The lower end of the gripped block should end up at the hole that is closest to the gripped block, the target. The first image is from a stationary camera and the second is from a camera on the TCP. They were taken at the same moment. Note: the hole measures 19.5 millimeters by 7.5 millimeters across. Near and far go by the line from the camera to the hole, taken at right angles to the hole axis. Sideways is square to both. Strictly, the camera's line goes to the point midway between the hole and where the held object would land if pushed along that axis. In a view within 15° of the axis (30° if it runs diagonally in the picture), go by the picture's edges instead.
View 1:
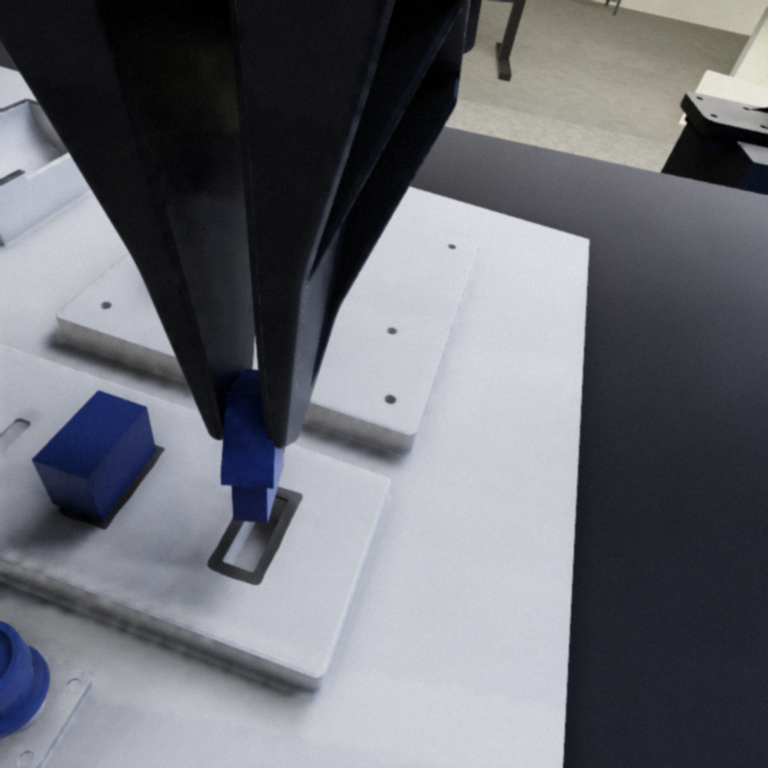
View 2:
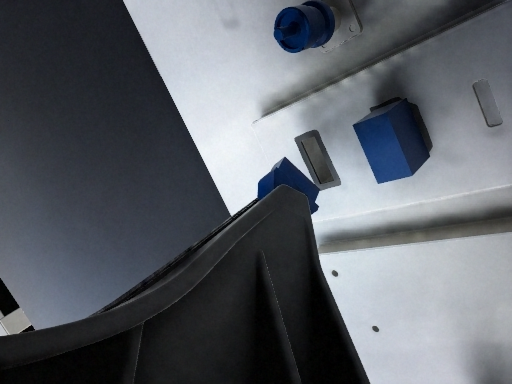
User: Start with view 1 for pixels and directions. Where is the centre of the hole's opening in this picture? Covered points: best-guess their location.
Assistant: (257, 529)

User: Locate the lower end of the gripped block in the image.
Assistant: (260, 491)

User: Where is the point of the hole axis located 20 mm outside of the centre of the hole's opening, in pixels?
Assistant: (256, 478)

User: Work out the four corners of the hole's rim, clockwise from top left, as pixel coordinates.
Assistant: (260, 489), (289, 499), (253, 573), (220, 561)

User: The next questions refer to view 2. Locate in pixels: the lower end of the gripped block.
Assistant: (296, 177)

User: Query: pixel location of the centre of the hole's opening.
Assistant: (317, 160)

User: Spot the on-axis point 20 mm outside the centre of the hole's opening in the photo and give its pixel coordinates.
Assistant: (289, 181)

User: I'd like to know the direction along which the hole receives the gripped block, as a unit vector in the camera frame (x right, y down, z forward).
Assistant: [0.61, -0.42, 0.67]

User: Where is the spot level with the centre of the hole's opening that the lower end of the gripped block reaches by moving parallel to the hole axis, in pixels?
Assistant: (317, 162)

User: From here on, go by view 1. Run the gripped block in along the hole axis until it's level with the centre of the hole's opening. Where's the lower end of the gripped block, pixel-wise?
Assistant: (260, 527)

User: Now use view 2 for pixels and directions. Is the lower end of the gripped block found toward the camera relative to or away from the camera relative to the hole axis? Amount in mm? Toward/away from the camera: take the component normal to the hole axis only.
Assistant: Away, 0.6 mm

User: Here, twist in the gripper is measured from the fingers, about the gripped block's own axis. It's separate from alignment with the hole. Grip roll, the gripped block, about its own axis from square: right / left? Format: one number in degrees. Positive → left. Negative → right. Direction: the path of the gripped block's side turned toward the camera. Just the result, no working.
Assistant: 6

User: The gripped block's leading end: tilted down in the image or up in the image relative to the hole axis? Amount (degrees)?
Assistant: Up, 18°

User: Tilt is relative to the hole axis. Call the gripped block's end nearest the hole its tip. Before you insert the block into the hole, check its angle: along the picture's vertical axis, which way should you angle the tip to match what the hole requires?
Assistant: Down

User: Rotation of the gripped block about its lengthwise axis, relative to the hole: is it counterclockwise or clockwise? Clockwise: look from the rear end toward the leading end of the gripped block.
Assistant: Counterclockwise

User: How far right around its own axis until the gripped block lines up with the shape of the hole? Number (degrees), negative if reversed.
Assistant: 14

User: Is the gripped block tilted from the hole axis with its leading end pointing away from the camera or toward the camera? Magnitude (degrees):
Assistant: Away, 5°

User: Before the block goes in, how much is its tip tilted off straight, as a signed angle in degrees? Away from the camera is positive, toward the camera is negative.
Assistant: +5°

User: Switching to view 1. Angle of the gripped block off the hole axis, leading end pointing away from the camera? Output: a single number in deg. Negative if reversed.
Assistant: -19

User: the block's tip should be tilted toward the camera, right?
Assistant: no
